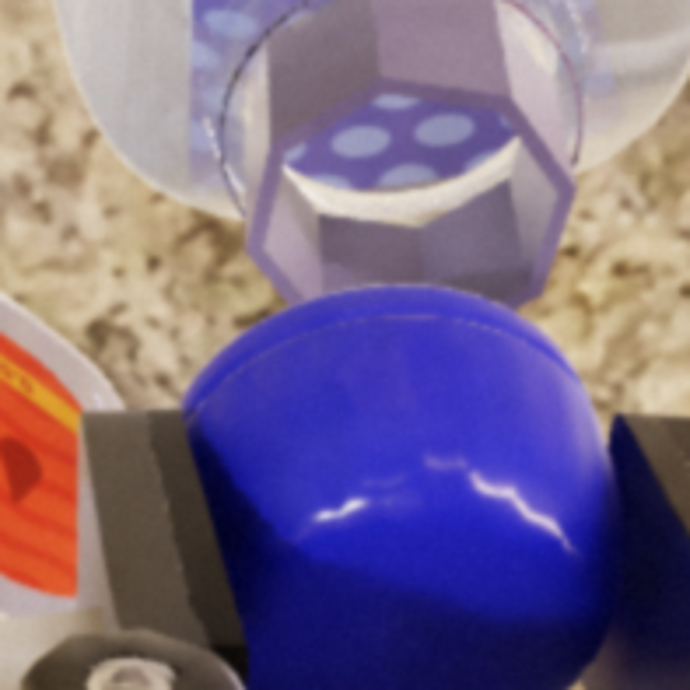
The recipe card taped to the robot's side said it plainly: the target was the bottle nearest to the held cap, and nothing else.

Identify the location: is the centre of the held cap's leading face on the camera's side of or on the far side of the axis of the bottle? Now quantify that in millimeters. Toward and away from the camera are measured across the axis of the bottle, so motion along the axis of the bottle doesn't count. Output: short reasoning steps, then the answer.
Leading end at x=373, y=440, bottle at x=409, y=221
Gap along the axis ≈ 24.4 mm
Pushed straight on, it lands at x=357, y=253
Its miss has a component of 25.2 px away from the camera
Scale that way ≈ 10.39 px/mm
Offset = 25.2 / 10.39 = 2.4 mm
=> 2.4 mm to the far side
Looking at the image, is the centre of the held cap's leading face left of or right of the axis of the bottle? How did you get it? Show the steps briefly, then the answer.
Leading end at x=373, y=440, bottle at x=409, y=221
Gap along the axis ≈ 24.4 mm
Pushed straight on, it lands at x=357, y=253
Its miss has a component of 54.3 px left
Scale that way ≈ 12.52 px/mm
Offset = 54.3 / 12.52 = 4.3 mm
=> Left
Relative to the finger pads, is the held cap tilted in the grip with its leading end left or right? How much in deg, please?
0°
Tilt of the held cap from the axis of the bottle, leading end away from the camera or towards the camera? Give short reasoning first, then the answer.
If it were straight, the held cap would be seen about 38° from end-on
It's seen about 43° from end-on
Its back end leans 43 - 38 = 5° away from the camera, so its leading end points towards the camera
=> Towards
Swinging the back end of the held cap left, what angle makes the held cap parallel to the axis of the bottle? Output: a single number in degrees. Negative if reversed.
4
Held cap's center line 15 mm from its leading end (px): x=400, y=586
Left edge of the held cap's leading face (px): x=164, y=471
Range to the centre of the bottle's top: 19.7 cm
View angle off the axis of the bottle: 33°
